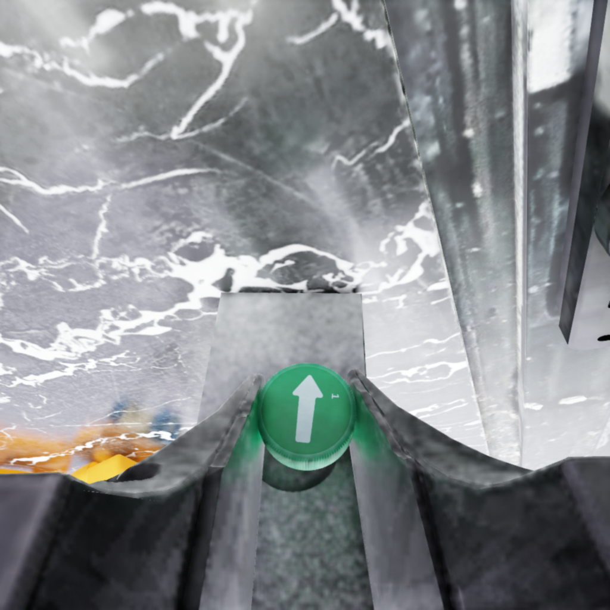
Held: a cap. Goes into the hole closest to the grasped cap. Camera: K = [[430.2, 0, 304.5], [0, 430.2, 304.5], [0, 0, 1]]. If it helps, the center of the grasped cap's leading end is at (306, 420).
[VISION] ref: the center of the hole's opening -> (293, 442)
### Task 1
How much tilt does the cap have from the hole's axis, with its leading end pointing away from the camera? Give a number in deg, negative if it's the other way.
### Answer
5
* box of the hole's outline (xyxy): [247, 399, 340, 491]
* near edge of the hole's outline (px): (298, 491)
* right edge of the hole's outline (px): (339, 437)
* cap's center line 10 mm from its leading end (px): (306, 411)
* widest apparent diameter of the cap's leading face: 95 px
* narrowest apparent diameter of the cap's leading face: 94 px
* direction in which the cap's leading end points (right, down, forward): [0.02, 0.51, 0.86]
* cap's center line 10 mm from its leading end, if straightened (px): (306, 408)
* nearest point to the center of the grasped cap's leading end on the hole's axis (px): (290, 422)
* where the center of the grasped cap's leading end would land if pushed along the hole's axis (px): (308, 441)
